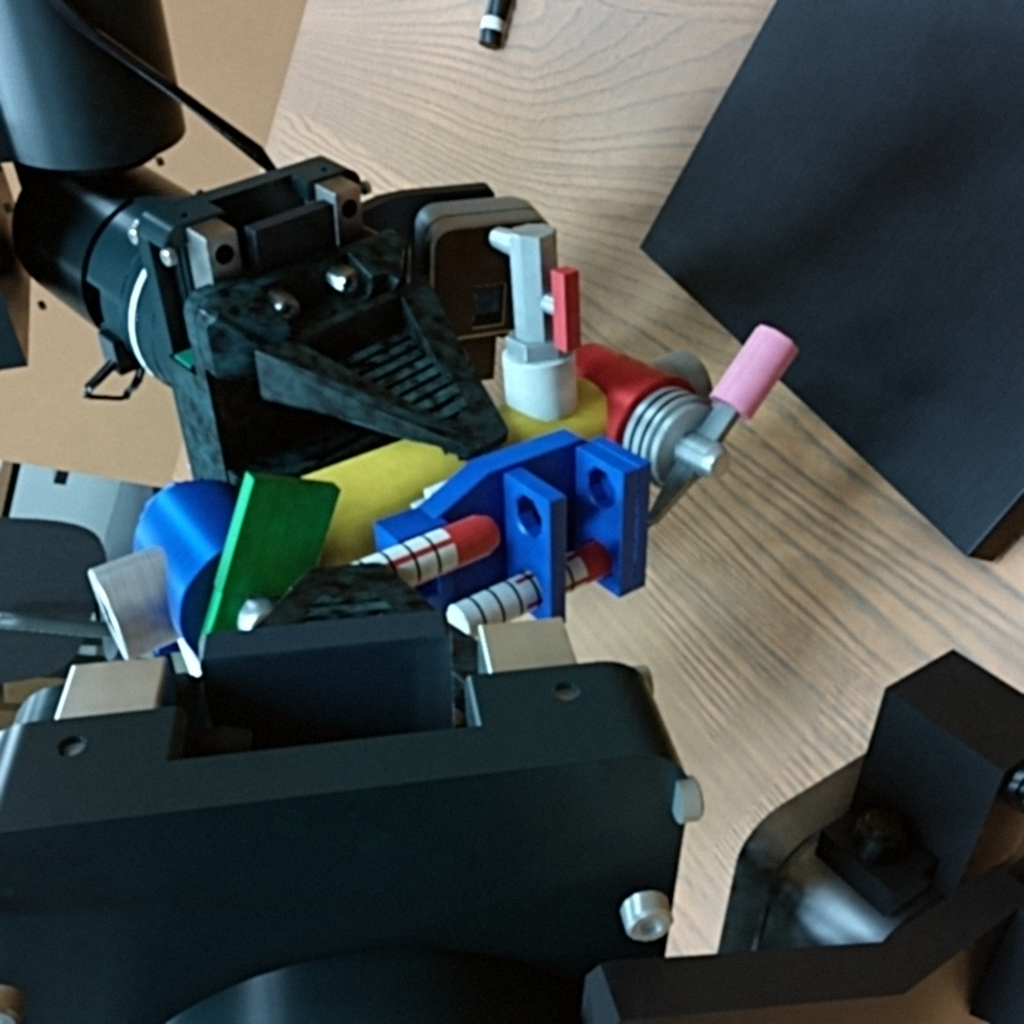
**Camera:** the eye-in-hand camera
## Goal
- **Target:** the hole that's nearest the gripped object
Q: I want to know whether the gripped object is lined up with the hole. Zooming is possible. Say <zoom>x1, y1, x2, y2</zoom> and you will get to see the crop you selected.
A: <zoom>380, 380, 640, 640</zoom>
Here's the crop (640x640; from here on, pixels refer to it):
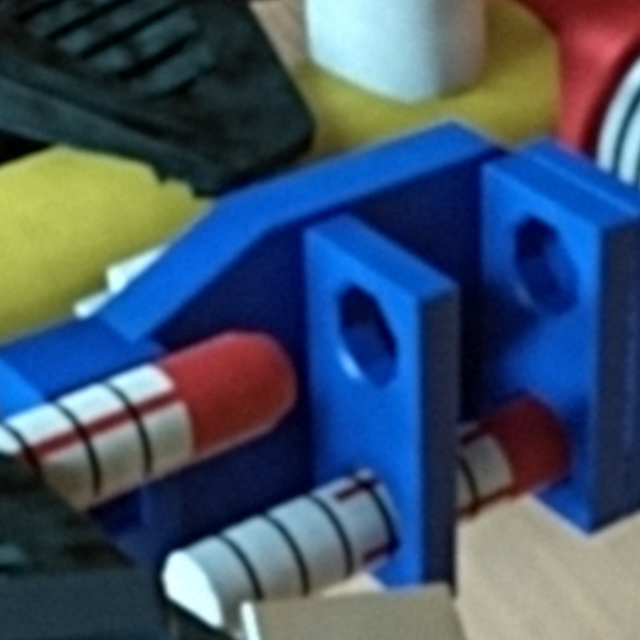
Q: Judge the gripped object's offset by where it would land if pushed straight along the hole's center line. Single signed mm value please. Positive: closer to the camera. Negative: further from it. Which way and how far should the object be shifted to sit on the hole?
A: -3.0
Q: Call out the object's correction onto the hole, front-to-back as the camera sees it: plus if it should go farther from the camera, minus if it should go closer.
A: +3.0 mm
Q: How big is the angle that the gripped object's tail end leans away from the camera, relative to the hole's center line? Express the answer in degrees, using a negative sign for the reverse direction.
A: -3
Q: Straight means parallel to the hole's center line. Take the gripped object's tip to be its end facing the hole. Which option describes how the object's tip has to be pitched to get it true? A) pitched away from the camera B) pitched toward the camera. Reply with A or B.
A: B
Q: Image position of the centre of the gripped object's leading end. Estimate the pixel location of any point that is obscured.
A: (274, 371)
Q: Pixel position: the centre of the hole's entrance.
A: (364, 337)
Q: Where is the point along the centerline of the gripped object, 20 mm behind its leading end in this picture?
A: (82, 449)
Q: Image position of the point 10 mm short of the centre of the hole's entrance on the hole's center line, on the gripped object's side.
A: (273, 373)
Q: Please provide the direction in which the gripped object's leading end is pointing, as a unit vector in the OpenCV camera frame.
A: [0.79, -0.32, 0.52]
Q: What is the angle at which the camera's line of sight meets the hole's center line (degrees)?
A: 61°
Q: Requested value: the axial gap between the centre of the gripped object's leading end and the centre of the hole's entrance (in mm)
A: 11.3 mm
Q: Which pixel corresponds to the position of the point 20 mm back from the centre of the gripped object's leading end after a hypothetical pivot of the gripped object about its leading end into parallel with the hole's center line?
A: (77, 451)
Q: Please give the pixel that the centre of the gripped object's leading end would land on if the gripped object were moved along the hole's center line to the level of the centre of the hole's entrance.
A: (378, 329)
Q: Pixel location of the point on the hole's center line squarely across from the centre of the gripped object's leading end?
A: (261, 378)
